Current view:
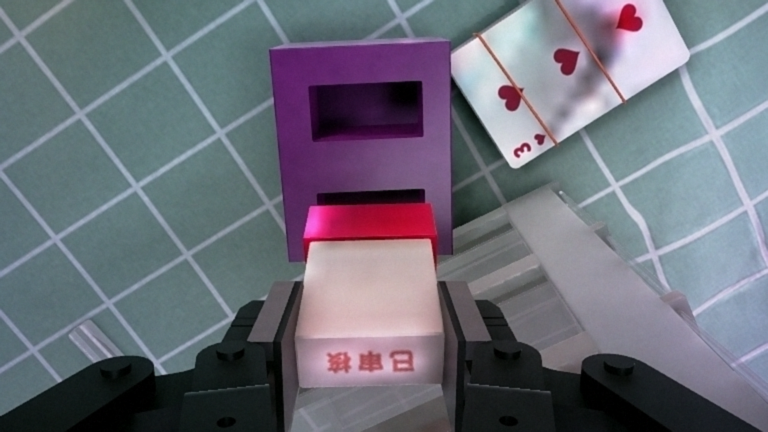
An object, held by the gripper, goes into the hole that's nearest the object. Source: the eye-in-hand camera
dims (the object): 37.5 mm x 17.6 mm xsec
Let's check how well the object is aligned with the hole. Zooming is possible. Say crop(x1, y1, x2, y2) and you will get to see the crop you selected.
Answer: crop(210, 100, 510, 400)
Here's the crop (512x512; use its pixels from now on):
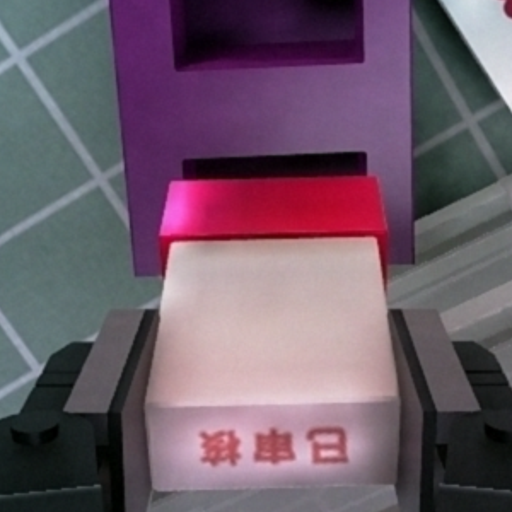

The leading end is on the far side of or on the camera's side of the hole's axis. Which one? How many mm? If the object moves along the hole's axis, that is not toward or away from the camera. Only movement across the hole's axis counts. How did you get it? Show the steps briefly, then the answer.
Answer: Leading end at (275, 220), hole at (276, 199)
Gap along the axis ≈ 35.8 mm
Pushed straight in, it lands at (275, 167)
Its miss has a component of 31.8 px towards the camera
Scale that way ≈ 4.43 px/mm
Offset = 31.8 / 4.43 = 7.2 mm
Answer: Camera's side, 7.2 mm

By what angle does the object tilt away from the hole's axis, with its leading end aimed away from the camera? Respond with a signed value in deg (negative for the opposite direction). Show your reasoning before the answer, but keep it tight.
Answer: If it were straight, the object would be seen about 19° from end-on
It's seen about 28° from end-on
Its back end leans 28 - 19 = 9° away from the camera, so its leading end points towards the camera
Answer: -9

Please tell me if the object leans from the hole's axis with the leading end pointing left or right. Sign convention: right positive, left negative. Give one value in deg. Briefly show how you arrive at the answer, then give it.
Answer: Leading end at (275, 220)
50 mm back along its center line: (274, 383)
If it were straight, that would be at (273, 333)
The difference has a component of 0.9 px right
At about 7.06 px/mm, that's 0.9 / 7.06 = 0.1 mm
Its back end leans asin(0.1 / 50) = 0° that way
Answer: 0

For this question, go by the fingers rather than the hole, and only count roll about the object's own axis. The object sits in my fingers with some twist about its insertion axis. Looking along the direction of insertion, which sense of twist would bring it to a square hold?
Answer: Clockwise

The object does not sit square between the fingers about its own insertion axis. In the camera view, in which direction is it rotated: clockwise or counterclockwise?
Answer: Counterclockwise

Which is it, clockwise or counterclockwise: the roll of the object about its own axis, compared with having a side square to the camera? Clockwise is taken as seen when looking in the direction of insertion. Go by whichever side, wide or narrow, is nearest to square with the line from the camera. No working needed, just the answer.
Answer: Counterclockwise
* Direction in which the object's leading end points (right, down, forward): [-0.01, -0.45, 0.89]
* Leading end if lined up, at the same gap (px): (275, 257)
